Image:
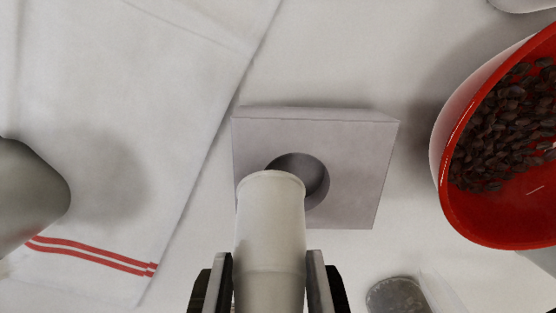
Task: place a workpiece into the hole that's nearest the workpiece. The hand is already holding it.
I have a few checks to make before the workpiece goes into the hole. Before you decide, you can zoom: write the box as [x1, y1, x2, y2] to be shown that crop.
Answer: [190, 63, 440, 313]
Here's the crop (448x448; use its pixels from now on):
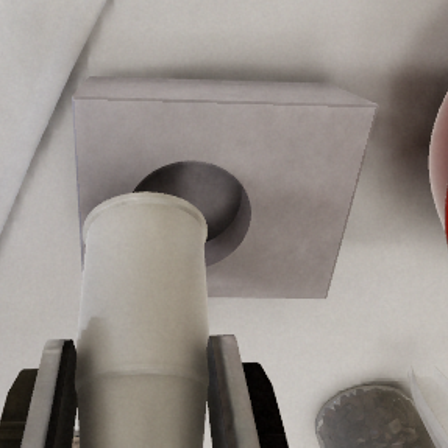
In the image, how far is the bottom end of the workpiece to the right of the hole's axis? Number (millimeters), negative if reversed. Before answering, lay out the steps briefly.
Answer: Leading end at [145, 231], hole at [188, 218]
Gap along the axis ≈ 9.0 mm
Pushed straight in, it lands at [145, 219]
Its miss has a component of 42.5 px to the left
Scale that way ≈ 2.54 px/mm
Offset = 42.5 / 2.54 = 16.7 mm
Answer: -16.7
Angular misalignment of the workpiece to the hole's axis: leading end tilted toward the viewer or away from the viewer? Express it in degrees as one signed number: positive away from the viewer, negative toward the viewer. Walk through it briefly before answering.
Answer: If it were straight, the workpiece would be seen about 33° from end-on
It's seen about 55° from end-on
Its back end leans 55 - 33 = 22° away from the viewer, so its leading end points toward the viewer
Answer: -22
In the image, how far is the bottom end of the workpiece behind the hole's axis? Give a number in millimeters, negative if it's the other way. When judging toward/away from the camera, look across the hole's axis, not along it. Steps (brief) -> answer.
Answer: Leading end at [145, 231], hole at [188, 218]
Gap along the axis ≈ 9.0 mm
Pushed straight in, it lands at [145, 219]
Its miss has a component of 3.1 px toward the viewer
Scale that way ≈ 2.19 px/mm
Offset = 3.1 / 2.19 = 1.4 mm
Answer: -1.4
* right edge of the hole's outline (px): [251, 214]
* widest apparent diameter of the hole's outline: 126 px
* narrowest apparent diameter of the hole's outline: 108 px
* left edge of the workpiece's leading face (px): [84, 235]
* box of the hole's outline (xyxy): [125, 160, 250, 269]
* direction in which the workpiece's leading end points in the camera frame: [-0.03, -0.71, 0.70]
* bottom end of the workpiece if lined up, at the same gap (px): [190, 231]
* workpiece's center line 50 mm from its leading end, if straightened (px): [142, 342]
